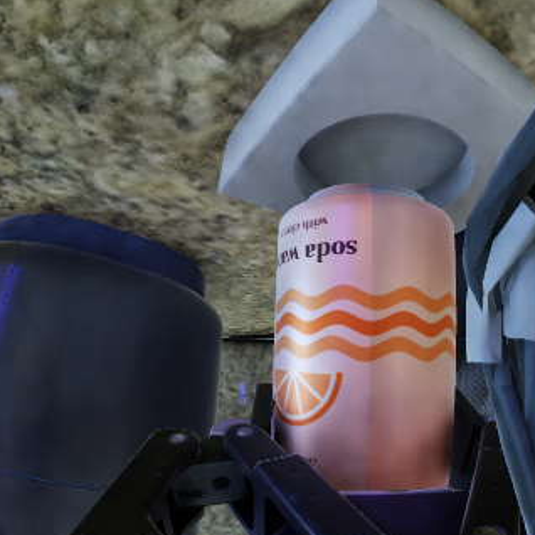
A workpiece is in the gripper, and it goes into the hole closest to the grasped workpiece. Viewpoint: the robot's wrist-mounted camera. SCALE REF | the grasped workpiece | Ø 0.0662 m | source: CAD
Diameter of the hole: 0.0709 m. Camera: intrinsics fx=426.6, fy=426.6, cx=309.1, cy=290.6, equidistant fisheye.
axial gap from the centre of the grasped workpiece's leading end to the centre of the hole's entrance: 10.2 mm
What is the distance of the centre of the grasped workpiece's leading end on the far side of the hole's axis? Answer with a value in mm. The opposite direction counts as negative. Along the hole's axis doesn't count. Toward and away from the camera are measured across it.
+4.0
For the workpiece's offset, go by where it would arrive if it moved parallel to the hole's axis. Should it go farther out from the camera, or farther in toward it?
Farther in toward the camera, 4.0 mm.
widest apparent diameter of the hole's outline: 181 px
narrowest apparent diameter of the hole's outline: 108 px
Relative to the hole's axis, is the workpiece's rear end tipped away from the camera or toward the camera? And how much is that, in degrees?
away, 13 degrees
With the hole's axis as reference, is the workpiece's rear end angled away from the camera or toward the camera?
away
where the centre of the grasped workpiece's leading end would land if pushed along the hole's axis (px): [365, 183]
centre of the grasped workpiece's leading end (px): [366, 204]
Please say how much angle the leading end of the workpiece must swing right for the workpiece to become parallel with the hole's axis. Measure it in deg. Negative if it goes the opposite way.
-1
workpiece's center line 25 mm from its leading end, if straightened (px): [367, 263]
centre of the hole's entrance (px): [384, 176]
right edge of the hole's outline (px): [473, 175]
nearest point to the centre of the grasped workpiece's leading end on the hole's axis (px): [385, 198]
